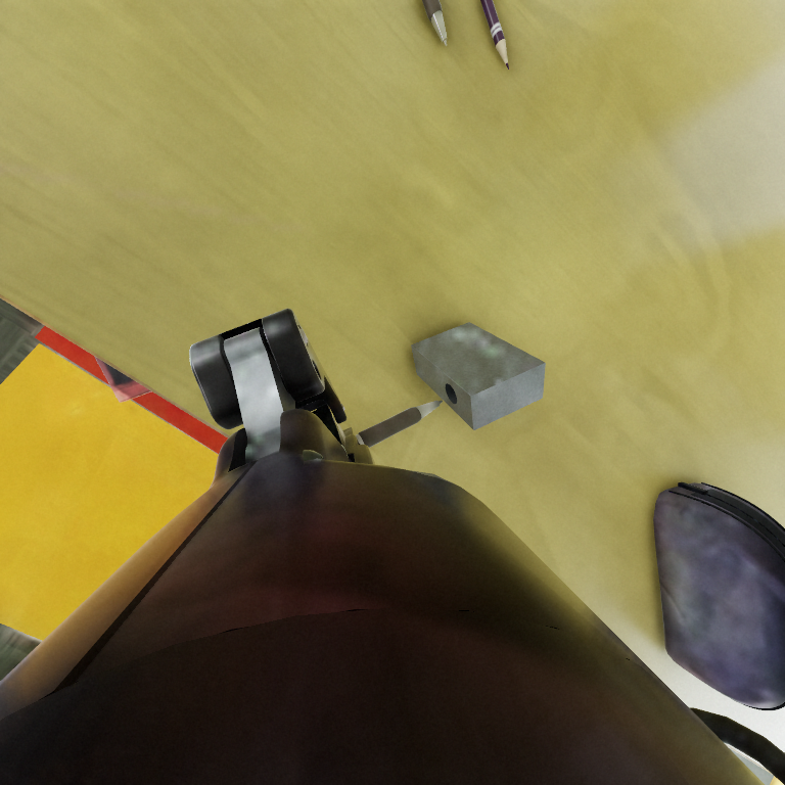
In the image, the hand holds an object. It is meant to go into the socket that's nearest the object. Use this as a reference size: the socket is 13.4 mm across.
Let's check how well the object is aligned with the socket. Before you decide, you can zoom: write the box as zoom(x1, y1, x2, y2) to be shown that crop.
zoom(380, 350, 490, 460)
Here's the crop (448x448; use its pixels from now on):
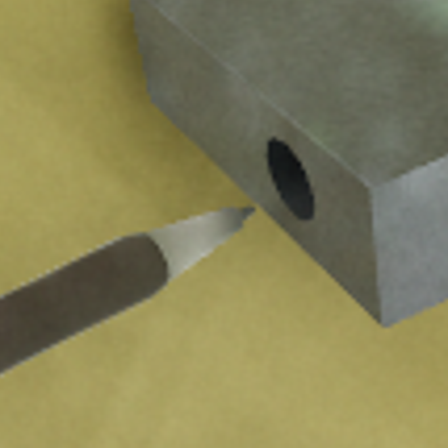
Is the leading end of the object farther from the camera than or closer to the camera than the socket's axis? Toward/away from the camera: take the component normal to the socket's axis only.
farther
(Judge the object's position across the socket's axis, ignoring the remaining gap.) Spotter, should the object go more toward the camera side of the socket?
Yes
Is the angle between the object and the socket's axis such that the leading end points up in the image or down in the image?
up
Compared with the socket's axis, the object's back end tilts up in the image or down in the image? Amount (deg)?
2 degrees down
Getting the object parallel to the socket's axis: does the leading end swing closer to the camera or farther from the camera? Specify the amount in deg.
9 degrees closer
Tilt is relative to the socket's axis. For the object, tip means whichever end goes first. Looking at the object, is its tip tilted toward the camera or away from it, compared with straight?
away
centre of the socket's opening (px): [290, 179]
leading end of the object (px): [253, 209]
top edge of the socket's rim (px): [270, 138]
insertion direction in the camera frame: [0.90, -0.38, 0.20]
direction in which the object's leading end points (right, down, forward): [0.85, -0.39, 0.35]
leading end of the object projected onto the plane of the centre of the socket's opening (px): [279, 197]
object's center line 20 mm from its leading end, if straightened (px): [136, 260]
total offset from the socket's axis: 7.3 mm
